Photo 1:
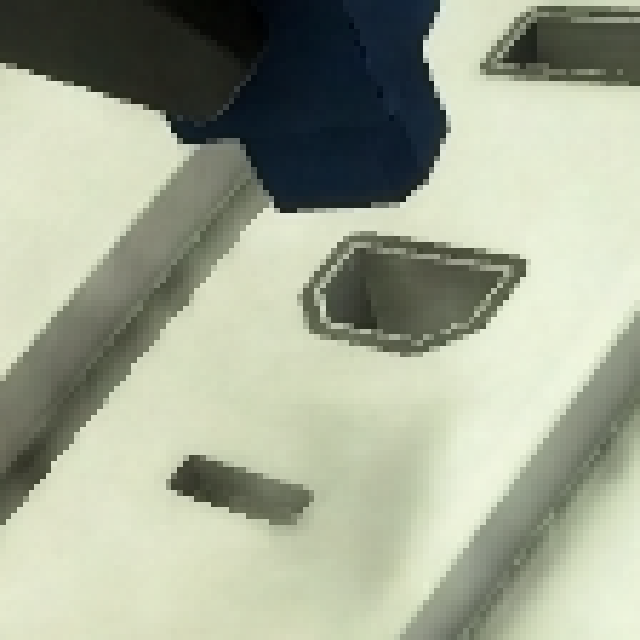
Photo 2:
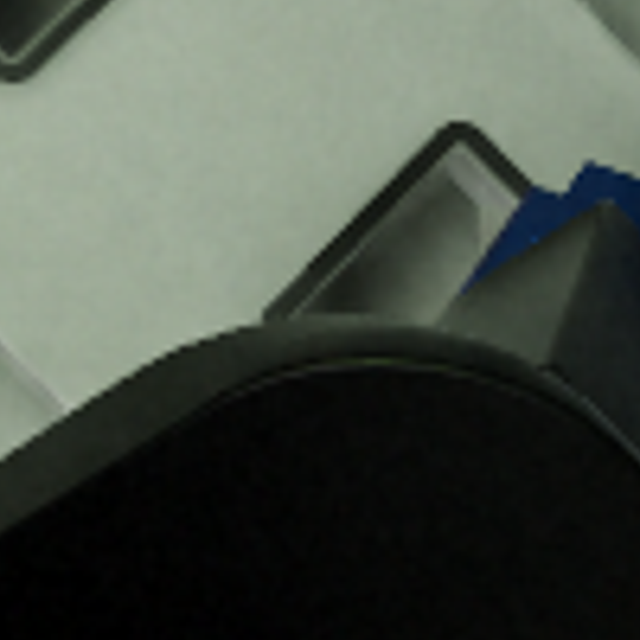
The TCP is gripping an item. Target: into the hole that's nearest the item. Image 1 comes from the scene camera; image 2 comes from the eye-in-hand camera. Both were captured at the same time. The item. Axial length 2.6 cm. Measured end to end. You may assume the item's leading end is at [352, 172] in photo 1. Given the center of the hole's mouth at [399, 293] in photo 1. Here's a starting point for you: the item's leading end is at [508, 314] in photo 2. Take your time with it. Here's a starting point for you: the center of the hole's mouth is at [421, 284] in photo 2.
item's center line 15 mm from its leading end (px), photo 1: [283, 22]
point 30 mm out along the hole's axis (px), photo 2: [533, 309]
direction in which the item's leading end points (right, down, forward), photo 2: [-0.32, -0.05, 0.95]
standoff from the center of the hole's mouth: 15.3 mm
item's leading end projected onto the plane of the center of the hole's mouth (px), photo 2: [453, 301]
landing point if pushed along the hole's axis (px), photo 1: [391, 313]
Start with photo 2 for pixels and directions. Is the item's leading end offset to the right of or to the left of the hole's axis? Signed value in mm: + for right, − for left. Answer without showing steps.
2.5
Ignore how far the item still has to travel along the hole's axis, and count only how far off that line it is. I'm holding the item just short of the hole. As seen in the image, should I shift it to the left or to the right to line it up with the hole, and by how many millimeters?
To the left, 2.5 mm
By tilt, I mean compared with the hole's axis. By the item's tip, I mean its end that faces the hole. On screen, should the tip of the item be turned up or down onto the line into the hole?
down
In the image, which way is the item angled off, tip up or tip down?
Tip up
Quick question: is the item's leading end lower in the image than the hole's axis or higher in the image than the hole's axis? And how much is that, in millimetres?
lower, 1.3 mm
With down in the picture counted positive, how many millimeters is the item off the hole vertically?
1.3 mm
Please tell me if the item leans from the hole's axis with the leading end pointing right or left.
left
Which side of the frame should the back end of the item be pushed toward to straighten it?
Left
